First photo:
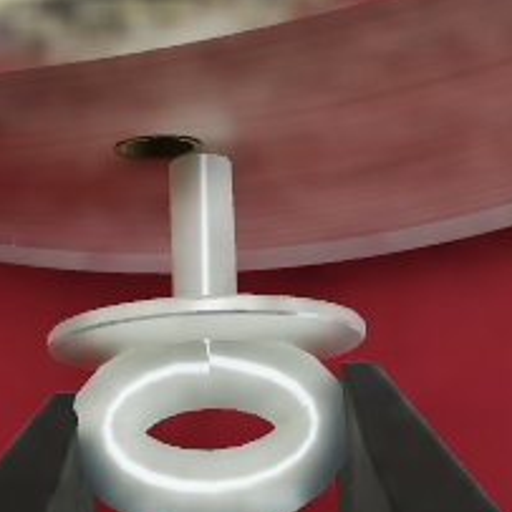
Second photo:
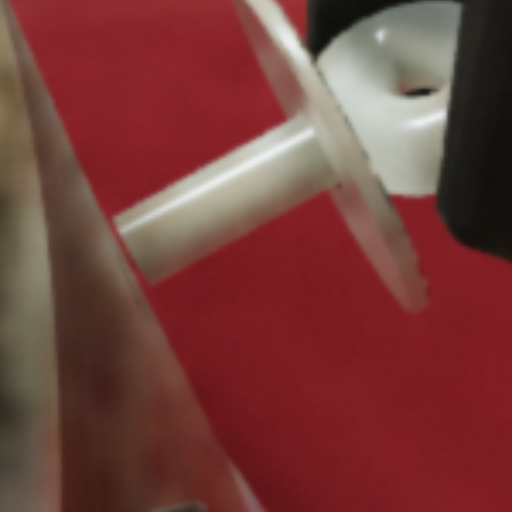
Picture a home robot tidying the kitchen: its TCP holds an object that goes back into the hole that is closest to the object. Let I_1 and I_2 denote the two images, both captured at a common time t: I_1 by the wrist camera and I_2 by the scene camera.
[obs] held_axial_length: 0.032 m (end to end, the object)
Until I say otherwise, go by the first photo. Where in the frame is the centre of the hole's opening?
[158, 150]

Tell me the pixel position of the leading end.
[199, 163]

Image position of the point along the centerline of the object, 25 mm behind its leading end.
[211, 448]

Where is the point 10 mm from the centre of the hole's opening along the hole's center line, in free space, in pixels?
[162, 261]

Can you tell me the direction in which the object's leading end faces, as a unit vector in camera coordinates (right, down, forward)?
[-0.05, -0.92, 0.40]

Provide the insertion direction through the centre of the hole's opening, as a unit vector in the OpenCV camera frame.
[-0.06, -0.95, 0.31]

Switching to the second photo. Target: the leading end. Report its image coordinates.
[131, 252]

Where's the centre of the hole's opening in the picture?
[117, 255]

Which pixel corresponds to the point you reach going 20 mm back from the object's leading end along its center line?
[377, 116]

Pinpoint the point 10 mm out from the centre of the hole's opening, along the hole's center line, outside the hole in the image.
[250, 195]

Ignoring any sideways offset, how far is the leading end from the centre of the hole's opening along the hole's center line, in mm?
1 mm

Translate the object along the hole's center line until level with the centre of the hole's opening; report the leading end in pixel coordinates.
[119, 257]

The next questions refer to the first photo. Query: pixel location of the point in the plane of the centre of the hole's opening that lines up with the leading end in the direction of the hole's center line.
[199, 153]

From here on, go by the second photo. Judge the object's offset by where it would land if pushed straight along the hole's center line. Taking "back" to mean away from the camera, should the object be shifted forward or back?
forward

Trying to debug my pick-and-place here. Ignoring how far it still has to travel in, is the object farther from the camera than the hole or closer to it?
Farther

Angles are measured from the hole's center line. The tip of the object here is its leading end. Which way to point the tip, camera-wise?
Toward the camera.

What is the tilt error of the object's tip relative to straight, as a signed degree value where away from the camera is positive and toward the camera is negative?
+3°

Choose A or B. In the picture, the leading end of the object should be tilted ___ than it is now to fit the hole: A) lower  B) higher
B

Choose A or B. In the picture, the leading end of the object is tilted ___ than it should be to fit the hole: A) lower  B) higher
A

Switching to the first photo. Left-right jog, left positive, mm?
4 mm

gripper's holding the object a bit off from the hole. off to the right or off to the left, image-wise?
to the right

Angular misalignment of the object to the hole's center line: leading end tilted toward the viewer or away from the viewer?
away

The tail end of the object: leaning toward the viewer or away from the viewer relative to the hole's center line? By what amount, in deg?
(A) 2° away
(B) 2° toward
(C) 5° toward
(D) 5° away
C

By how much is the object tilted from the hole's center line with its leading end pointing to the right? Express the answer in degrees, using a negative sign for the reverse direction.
1
